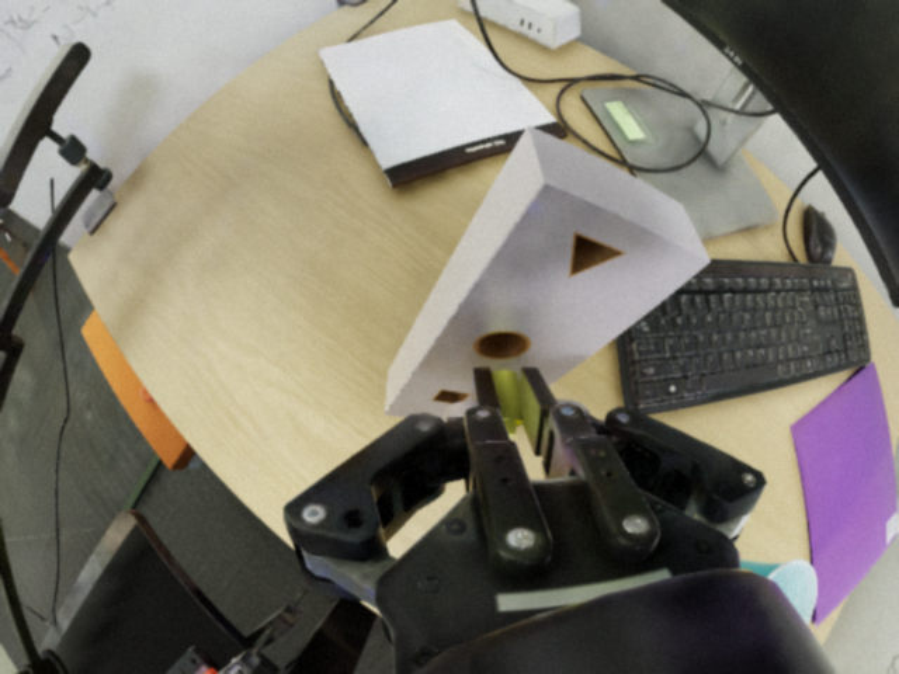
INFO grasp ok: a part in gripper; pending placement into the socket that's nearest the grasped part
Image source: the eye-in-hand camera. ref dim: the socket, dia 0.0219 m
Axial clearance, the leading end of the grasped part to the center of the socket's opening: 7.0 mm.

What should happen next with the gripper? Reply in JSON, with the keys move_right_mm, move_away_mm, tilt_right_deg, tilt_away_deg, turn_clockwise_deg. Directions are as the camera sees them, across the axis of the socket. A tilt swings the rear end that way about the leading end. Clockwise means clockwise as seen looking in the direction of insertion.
{"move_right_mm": 0.8, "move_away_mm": -15.1, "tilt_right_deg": -1, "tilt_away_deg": -5, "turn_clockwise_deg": 0}
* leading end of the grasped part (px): (502, 375)
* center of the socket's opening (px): (502, 346)
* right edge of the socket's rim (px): (527, 344)
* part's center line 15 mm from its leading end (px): (504, 407)
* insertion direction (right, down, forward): [0.01, -0.86, 0.52]
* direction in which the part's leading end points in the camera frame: [-0.01, -0.89, 0.45]
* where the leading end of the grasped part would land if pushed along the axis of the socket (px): (501, 362)
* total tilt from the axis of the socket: 4.6°
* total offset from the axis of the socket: 15 mm
